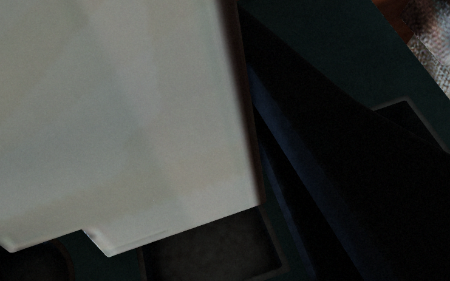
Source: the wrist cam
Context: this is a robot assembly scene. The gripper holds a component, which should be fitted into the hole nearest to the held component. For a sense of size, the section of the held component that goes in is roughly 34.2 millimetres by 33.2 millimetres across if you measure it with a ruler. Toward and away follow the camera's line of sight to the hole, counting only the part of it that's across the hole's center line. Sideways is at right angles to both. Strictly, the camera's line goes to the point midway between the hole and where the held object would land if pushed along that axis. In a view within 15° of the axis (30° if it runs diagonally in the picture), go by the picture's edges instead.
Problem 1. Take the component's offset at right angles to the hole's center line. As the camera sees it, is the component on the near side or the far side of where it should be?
the far side

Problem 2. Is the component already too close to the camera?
No
